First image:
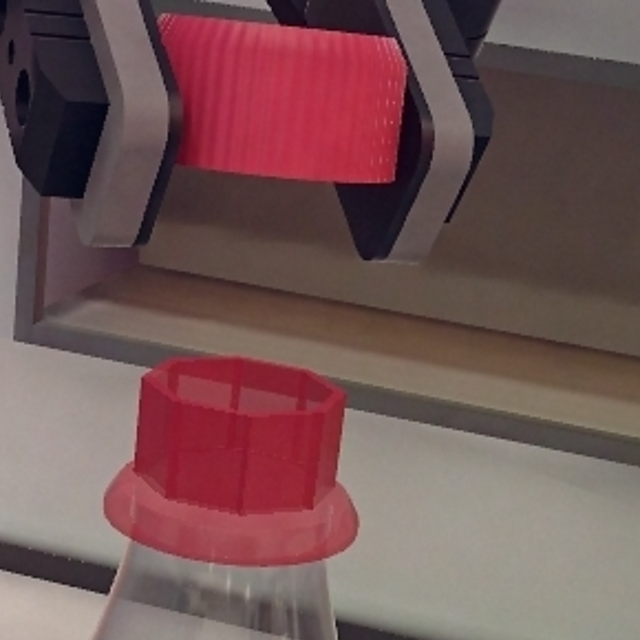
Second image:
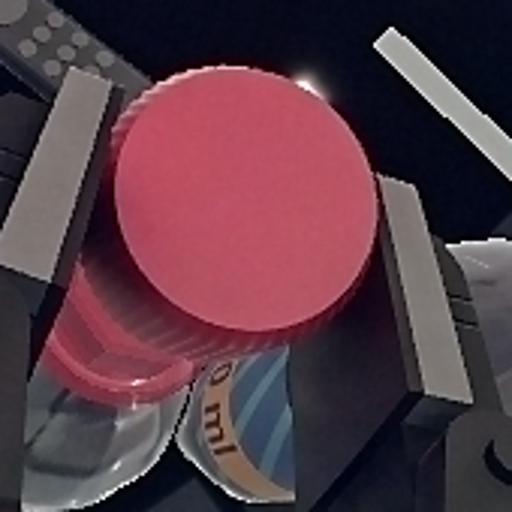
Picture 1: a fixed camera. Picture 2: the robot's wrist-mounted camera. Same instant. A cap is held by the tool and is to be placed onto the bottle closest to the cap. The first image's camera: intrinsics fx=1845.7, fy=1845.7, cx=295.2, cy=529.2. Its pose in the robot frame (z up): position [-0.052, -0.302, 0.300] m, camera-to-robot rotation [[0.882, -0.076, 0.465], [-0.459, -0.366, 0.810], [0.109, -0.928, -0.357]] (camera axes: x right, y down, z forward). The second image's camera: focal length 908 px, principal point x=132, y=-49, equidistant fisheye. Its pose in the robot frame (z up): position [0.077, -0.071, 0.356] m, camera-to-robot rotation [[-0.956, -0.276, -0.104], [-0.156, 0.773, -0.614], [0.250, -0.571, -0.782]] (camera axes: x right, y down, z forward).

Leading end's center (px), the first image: x=265, y=166
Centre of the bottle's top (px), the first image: x=244, y=384
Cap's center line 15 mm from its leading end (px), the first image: x=278, y=35
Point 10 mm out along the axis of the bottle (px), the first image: x=253, y=305
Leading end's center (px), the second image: x=207, y=231
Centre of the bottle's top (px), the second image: x=152, y=279
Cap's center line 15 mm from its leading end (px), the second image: x=248, y=197
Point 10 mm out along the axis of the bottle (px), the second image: x=173, y=259
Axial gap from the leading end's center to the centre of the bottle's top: 26.3 mm
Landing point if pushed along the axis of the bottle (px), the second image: x=146, y=289
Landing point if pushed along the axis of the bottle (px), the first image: x=243, y=380
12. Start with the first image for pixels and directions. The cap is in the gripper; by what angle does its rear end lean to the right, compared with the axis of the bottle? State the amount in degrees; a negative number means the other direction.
0
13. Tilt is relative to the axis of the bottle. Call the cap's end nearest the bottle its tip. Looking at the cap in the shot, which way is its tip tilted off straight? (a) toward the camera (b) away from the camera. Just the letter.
a
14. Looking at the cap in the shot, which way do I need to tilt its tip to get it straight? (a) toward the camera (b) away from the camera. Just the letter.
b
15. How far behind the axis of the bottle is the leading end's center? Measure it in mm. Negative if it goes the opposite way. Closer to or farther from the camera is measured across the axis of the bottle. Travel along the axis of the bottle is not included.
+1.7
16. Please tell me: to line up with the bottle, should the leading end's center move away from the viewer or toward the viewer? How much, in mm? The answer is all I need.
Toward, 1.7 mm
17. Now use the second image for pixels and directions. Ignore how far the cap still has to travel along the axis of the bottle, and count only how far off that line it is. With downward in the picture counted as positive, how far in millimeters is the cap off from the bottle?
+1.5 mm
